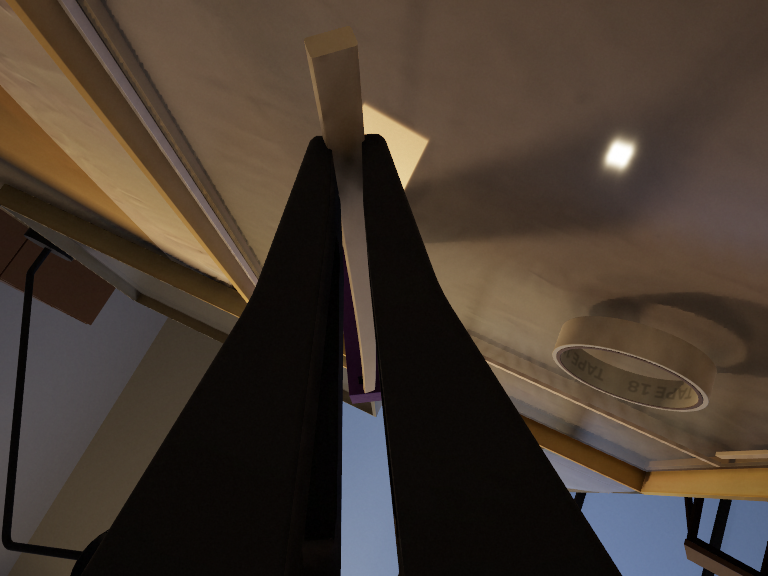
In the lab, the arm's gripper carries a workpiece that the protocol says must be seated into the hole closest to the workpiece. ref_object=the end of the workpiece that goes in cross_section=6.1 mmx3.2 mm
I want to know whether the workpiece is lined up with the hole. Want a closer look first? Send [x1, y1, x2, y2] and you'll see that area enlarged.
[310, 330, 410, 430]
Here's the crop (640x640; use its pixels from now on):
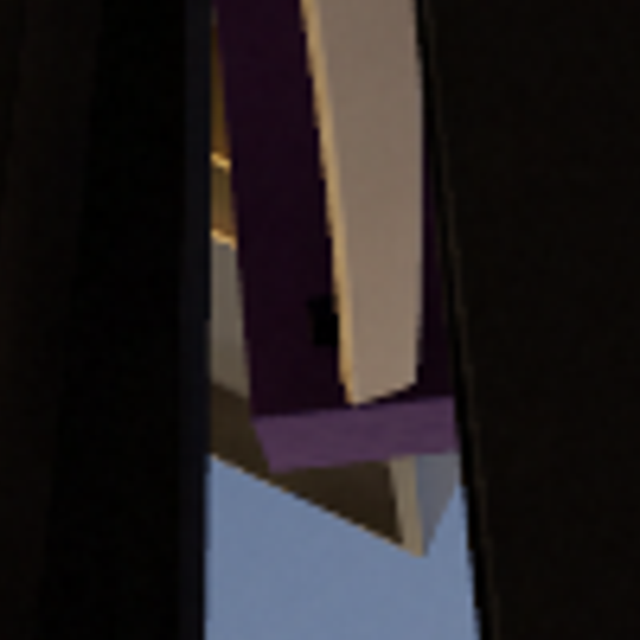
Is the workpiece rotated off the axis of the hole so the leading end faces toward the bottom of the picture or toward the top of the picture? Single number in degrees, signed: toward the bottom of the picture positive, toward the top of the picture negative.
1
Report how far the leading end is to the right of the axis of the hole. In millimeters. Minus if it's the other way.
2.7
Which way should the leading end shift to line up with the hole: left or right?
left
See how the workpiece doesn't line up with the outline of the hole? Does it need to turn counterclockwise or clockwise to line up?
clockwise
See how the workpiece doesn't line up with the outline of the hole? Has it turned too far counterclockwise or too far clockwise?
counterclockwise
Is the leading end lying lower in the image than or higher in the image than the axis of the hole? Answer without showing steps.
lower
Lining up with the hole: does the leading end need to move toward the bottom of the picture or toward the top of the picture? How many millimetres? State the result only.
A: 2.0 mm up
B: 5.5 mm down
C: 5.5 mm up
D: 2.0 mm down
C
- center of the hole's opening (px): x=348, y=318
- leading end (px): x=378, y=376
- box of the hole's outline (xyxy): [304, 289, 392, 347]
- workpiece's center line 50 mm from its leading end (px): x=366, y=261
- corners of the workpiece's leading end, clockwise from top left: x=340, y=370, x=405, y=347, x=417, y=383, x=352, y=406
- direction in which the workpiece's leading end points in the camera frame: [-0.01, 0.34, 0.94]
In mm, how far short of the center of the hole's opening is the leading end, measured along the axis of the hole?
Unclear from nearly end-on: roughly 0 to 21 mm. A side view would help.
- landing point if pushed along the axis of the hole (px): x=379, y=381
